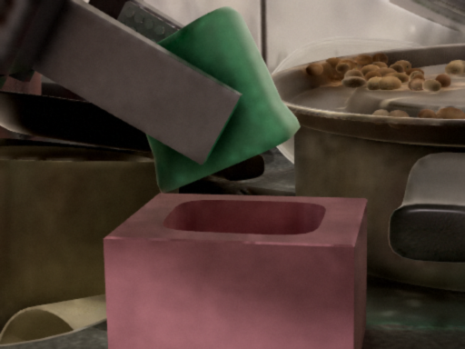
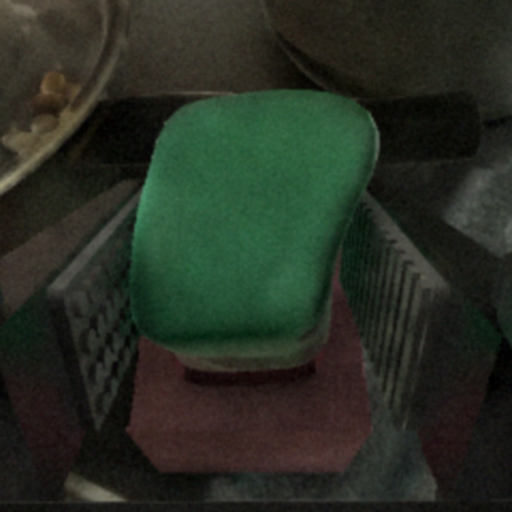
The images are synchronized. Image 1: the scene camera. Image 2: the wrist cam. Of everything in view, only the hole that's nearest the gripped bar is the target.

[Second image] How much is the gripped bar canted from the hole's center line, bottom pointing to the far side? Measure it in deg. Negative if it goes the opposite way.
24
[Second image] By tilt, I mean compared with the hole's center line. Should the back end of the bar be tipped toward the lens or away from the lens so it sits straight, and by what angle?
Away from the lens, 24°
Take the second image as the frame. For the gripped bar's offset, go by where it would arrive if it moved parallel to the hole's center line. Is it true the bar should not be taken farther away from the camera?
No
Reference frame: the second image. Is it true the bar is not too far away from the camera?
Yes
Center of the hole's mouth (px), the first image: (244, 216)
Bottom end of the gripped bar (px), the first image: (230, 159)
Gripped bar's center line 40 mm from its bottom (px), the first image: (178, 44)
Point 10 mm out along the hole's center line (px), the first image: (244, 185)
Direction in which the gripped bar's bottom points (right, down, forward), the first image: [0.41, 0.91, 0.11]
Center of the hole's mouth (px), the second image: (250, 305)
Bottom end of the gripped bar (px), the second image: (251, 278)
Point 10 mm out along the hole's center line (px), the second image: (250, 284)
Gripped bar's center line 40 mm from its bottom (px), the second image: (249, 223)
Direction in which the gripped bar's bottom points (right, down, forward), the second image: [0.00, 0.09, 1.00]
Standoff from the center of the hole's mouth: 18.6 mm
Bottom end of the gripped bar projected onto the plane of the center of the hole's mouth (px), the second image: (252, 317)
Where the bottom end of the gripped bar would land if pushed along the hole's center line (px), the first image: (231, 216)
